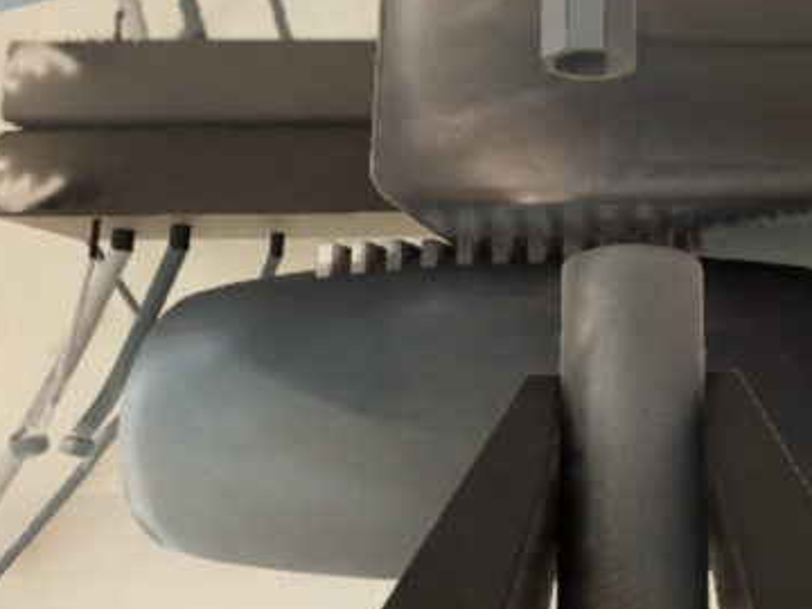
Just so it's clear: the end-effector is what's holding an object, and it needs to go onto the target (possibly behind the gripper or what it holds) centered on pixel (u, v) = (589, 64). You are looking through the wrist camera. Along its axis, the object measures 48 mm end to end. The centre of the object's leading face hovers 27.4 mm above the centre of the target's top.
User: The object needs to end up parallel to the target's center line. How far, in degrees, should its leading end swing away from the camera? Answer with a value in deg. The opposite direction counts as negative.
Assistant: -13
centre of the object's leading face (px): (632, 269)
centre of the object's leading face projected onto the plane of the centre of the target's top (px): (632, 58)
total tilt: 13°
